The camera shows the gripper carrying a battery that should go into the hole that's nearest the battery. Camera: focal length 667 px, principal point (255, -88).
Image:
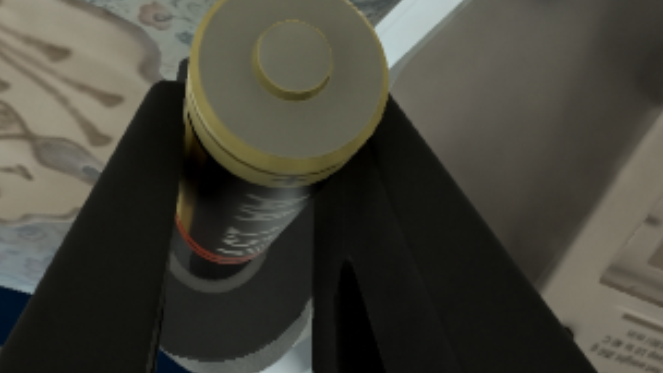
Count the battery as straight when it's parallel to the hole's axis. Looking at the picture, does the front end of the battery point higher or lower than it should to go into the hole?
higher
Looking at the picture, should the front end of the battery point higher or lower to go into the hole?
lower
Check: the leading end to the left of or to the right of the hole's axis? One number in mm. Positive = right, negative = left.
4.0
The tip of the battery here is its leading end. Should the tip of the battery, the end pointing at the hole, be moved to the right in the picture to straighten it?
Yes
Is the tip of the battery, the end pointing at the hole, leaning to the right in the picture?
No
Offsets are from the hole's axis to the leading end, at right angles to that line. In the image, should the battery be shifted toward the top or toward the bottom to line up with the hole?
Toward the top
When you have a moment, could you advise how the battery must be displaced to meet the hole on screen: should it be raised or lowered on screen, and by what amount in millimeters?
Raised, 3.7 mm
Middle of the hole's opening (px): (215, 229)
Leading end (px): (228, 203)
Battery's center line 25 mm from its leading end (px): (251, 152)
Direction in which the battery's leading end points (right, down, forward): [-0.12, 0.56, 0.82]
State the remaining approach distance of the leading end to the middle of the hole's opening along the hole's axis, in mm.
Unclear when looking along the axis: probably 27 to 41 mm. A side view would help.
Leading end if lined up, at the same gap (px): (199, 174)
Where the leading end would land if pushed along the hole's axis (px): (239, 253)
